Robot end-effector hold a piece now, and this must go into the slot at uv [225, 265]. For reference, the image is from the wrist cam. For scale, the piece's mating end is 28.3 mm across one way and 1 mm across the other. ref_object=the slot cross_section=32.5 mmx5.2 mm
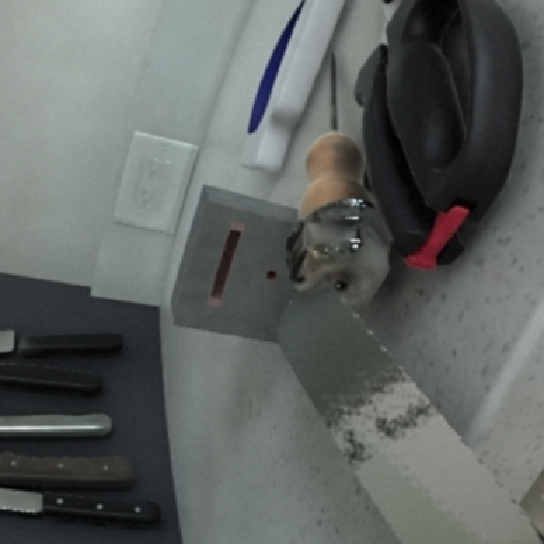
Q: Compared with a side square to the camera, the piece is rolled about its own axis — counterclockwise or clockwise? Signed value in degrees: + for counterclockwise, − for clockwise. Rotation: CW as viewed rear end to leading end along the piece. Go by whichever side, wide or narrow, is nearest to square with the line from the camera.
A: +23.0
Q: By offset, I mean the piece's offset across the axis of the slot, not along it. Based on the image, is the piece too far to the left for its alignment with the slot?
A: No
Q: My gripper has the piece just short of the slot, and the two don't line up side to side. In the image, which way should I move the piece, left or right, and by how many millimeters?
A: Left, 19 mm
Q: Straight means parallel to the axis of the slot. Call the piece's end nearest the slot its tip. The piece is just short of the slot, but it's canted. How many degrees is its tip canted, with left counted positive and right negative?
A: +4.0°
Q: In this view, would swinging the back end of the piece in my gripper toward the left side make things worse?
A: No
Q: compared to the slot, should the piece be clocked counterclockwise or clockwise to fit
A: counterclockwise
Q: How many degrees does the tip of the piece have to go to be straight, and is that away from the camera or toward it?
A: 7.2°, away from the camera
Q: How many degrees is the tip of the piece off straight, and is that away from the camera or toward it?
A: 7.2°, toward the camera
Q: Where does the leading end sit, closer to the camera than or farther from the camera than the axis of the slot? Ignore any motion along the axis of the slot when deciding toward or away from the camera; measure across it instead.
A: Closer
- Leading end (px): [293, 298]
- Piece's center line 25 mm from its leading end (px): [319, 337]
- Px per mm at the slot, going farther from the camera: 2.1
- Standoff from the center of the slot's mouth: 60 mm
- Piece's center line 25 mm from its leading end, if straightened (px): [311, 332]
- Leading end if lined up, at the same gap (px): [247, 329]
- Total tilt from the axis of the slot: 8.3 degrees
